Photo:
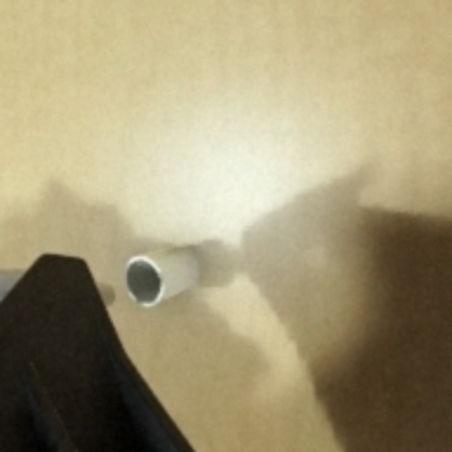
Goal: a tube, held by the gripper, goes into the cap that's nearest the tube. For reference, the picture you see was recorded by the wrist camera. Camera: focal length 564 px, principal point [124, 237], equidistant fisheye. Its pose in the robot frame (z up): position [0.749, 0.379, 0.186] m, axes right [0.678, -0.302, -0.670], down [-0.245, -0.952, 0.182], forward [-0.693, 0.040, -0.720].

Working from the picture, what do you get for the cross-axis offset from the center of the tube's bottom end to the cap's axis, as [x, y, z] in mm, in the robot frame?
[0.4, 0.2, 0.0]

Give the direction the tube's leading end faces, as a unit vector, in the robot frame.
[-0.03, -0.20, -0.98]

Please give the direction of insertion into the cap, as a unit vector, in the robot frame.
[0.00, 0.00, -1.00]
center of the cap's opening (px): [143, 281]
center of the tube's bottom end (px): [107, 295]
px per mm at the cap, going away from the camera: 2.5
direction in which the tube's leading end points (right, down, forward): [0.69, 0.02, 0.72]
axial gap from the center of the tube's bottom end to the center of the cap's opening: 14 mm
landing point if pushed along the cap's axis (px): [142, 282]
